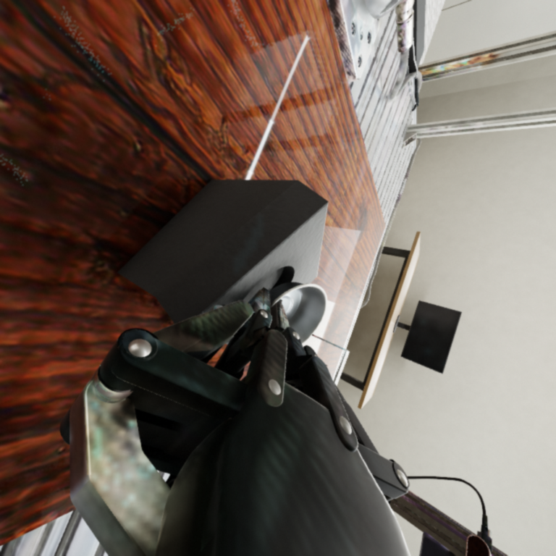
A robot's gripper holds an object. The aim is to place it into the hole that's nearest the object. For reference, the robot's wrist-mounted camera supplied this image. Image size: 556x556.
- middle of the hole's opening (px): [266, 296]
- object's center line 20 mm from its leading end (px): [292, 322]
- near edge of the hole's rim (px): [255, 285]
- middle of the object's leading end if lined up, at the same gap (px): [275, 306]
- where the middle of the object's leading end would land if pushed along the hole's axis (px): [269, 299]
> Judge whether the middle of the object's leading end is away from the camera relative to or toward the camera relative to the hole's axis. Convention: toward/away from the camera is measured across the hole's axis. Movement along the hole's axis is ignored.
away
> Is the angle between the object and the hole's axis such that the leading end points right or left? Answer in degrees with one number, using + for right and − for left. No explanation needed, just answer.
+0.4
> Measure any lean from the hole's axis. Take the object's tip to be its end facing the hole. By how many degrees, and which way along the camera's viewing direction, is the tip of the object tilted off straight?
22.9° away from the camera
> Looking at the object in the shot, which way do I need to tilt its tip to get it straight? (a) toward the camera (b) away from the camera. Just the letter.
a
